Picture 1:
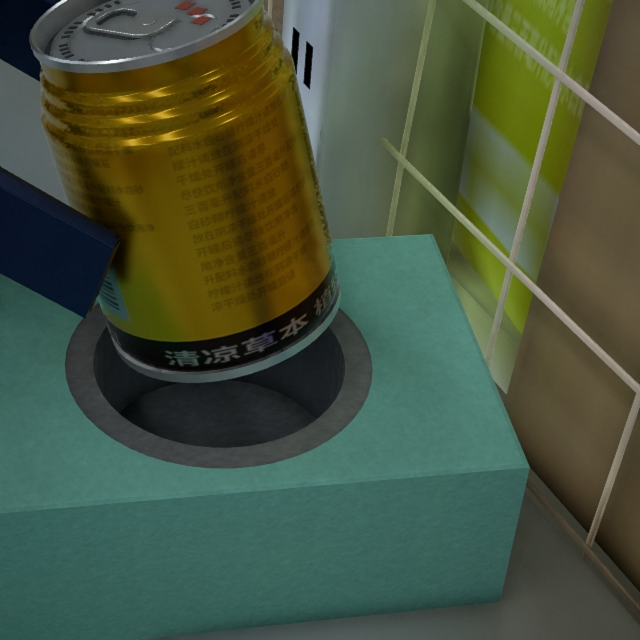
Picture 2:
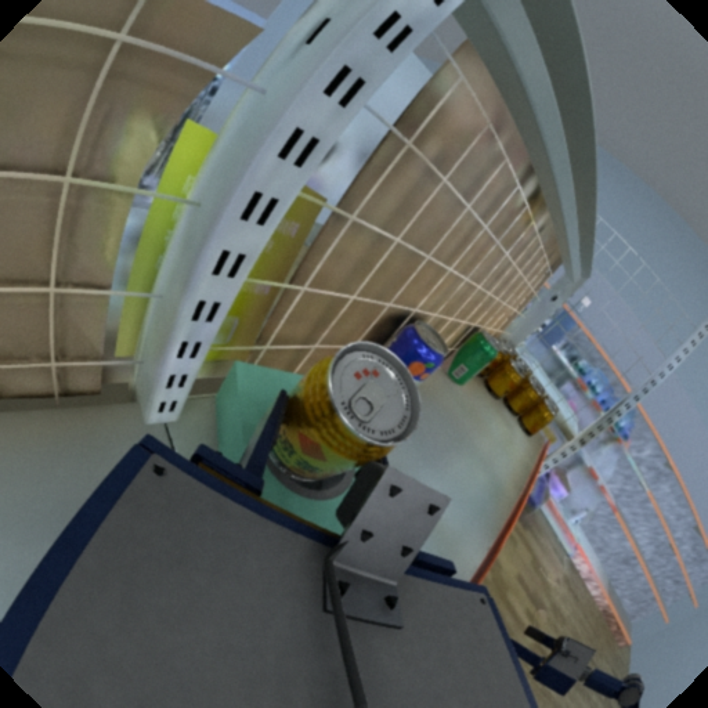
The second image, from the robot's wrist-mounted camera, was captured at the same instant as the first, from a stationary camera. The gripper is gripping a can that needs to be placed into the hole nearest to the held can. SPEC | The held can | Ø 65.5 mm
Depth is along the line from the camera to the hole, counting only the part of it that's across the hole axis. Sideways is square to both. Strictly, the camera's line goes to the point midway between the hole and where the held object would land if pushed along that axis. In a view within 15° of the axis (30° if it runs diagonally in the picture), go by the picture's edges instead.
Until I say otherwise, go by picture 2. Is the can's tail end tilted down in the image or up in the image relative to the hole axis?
Down

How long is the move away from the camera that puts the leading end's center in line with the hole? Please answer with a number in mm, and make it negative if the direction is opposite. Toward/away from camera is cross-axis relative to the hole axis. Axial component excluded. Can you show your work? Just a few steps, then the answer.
Picture 2: leading end at (305, 438), hole at (310, 448)
Picture 1: leading end at (226, 311), hole at (220, 360)
Let g be the gap along the axis, d the offset away from picture 2's camera, and s the offset downward in picture 2
s ≈ -7.7 mm
In picture 2 it looks 2.8 mm out along the axis: 0.68 g + 0.73 d + 0.02 s = 2.8
In picture 1 it looks 13.5 mm out along the axis: 0.76 g - 0.44 d - 0.48 s = 13.5
Solving: g = 9.9 mm, d = -5.2 mm
Answer: 5.2

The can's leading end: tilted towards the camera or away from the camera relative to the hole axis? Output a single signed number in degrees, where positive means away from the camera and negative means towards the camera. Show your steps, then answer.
Leading end at (305, 438)
50 mm back along its center line: (340, 416)
If it were straight, that would be at (344, 400)
The difference has a component of 12.2 px towards the camera
At about 0.99 px/mm, that's 12.2 / 0.99 = 12.3 mm
Its tail end leans asin(12.3 / 50) = 14° that way, so its leading end points away from the camera
Answer: 14

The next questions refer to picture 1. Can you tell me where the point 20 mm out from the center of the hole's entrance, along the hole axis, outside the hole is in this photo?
(222, 303)

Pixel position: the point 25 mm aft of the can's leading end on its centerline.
(206, 236)

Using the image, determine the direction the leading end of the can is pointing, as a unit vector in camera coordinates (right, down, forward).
[0.19, 0.81, 0.55]

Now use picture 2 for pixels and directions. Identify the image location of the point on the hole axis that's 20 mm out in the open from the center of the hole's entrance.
(323, 435)

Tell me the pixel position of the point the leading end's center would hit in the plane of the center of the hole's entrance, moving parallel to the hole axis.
(299, 444)

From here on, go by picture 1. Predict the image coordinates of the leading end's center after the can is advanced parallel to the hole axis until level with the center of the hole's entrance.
(225, 339)

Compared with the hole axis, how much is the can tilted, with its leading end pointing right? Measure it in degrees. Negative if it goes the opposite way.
15

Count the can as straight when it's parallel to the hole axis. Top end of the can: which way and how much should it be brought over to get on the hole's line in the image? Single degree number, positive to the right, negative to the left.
15°

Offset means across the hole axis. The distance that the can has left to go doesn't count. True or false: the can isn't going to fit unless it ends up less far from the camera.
True

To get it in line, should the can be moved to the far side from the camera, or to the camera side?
To the camera side, 9.2 mm.
